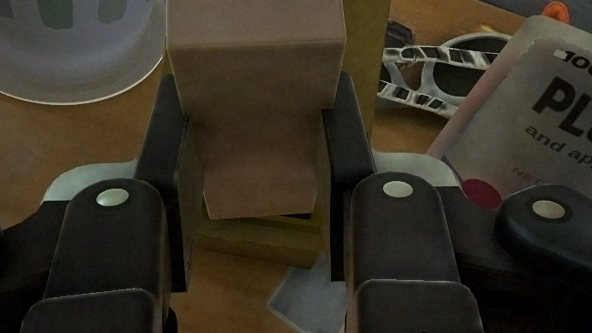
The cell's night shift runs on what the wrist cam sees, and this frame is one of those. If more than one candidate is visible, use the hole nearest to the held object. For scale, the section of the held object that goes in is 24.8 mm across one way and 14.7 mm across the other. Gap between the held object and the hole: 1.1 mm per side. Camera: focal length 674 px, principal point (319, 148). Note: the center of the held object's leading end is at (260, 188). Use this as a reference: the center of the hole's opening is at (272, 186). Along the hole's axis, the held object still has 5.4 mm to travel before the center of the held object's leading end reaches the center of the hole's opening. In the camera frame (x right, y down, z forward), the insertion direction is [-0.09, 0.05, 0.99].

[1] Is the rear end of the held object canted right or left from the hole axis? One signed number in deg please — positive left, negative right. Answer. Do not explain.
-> +1

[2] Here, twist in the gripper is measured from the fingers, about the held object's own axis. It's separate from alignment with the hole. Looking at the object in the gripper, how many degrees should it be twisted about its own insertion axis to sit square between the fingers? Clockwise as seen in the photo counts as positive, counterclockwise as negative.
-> 2°

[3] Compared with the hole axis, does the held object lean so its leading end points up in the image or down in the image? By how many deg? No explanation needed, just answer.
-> down, 21°

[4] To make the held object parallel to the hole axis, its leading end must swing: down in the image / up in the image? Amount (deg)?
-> up, 21°

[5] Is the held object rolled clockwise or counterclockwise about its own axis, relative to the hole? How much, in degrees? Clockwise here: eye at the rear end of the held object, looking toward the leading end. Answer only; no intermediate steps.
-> counterclockwise, 12°

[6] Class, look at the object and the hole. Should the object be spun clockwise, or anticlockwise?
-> clockwise

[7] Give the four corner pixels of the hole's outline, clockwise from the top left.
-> (223, 144), (330, 161), (320, 227), (213, 211)

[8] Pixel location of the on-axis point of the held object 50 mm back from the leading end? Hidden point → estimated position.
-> (256, 87)

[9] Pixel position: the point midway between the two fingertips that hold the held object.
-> (260, 119)

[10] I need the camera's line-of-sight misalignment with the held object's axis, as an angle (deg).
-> 21°

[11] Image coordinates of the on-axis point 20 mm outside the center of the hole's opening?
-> (274, 186)

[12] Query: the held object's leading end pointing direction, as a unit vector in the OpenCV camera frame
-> [-0.07, 0.41, 0.91]

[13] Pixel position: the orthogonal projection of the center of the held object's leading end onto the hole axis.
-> (272, 186)

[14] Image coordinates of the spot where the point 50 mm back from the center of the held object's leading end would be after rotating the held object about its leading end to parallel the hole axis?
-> (260, 191)

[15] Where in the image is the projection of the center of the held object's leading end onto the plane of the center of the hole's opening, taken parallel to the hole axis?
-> (260, 188)
